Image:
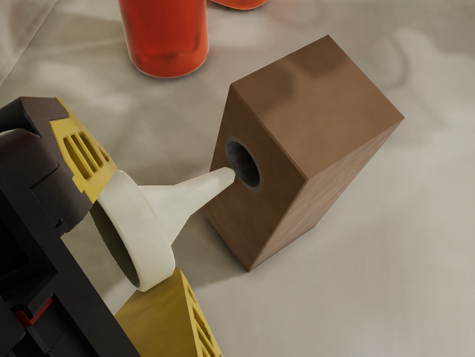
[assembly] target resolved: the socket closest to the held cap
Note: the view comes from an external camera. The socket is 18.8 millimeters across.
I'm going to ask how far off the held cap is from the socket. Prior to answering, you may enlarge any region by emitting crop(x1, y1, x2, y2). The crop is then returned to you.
crop(120, 100, 310, 290)
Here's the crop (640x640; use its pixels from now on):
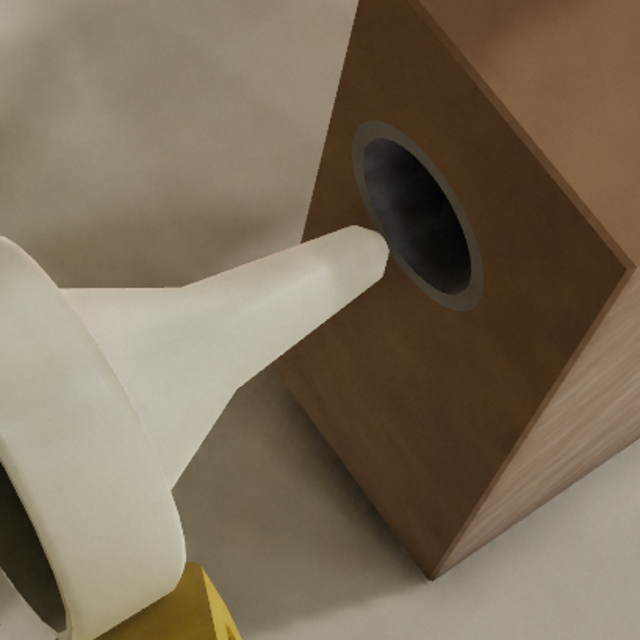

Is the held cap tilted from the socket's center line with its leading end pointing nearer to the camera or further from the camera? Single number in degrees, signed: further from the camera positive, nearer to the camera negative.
1

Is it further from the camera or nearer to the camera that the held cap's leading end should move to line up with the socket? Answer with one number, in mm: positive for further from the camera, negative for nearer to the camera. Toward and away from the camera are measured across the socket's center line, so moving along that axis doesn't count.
-3.9

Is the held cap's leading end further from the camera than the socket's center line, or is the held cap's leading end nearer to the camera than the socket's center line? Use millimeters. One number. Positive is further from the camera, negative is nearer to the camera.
3.9

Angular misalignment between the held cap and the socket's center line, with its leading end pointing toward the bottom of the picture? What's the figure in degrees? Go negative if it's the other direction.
1

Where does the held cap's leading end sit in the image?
[380, 243]

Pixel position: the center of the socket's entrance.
[415, 217]

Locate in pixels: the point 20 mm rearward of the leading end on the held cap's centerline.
[225, 329]

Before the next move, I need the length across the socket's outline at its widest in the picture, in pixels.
176

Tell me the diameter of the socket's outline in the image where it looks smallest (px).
70

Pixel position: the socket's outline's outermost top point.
[370, 140]

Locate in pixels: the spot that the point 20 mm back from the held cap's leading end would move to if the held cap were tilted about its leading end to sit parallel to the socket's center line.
[226, 334]

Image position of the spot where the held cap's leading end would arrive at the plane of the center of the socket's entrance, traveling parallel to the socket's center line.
[406, 228]
